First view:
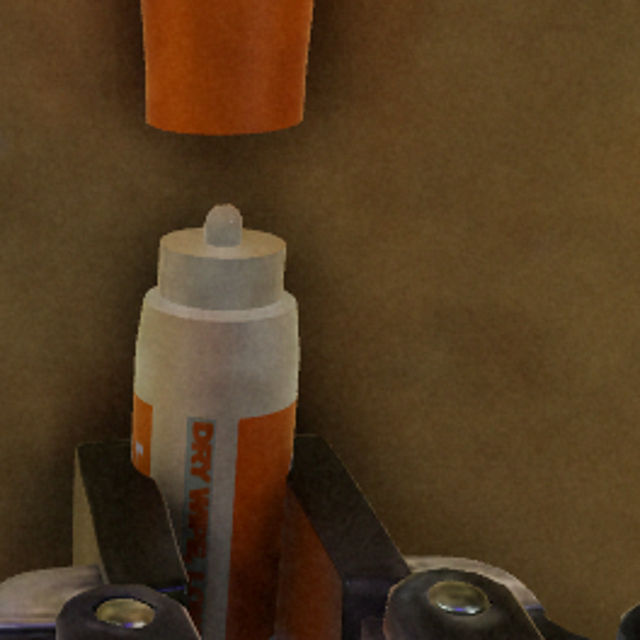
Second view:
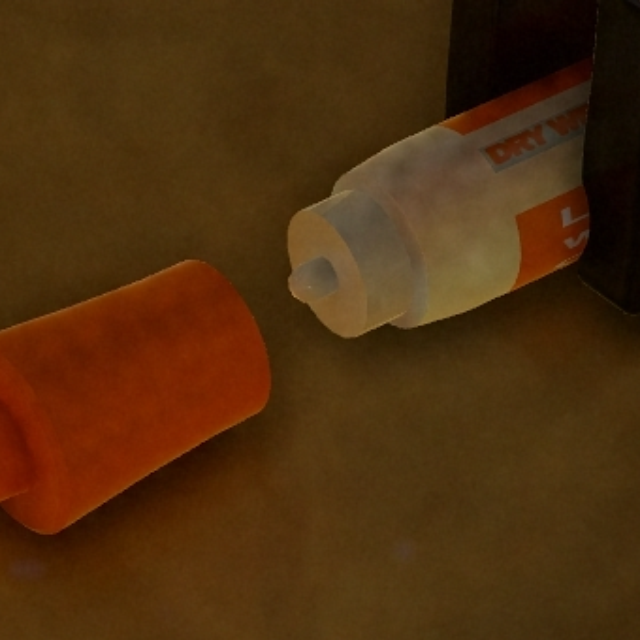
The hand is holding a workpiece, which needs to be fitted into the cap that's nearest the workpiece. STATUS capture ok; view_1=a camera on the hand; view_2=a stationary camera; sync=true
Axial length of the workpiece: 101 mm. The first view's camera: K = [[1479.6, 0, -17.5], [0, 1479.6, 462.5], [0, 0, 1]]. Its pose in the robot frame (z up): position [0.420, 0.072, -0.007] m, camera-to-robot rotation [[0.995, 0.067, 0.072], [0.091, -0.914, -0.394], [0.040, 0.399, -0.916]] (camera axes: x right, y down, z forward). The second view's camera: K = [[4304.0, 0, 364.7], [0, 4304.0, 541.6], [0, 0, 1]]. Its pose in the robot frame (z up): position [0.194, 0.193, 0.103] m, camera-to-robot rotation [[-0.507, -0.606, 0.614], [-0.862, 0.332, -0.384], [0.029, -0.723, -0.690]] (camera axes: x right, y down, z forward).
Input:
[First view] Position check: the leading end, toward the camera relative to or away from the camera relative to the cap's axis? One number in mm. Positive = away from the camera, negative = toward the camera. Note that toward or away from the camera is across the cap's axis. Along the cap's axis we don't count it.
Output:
-1.6

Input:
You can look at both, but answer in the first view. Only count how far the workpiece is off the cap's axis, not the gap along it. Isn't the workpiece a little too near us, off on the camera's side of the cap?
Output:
Yes
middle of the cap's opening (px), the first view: (224, 119)
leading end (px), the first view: (224, 204)
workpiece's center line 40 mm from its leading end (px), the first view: (204, 557)
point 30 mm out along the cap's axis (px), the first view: (217, 398)
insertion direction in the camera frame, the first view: [-0.04, -0.91, -0.40]
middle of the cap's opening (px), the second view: (219, 337)
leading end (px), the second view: (292, 290)
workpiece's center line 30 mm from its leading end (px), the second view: (549, 174)
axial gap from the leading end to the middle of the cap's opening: 8.3 mm
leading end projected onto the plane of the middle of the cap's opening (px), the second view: (220, 324)
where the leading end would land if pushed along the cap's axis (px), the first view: (226, 122)
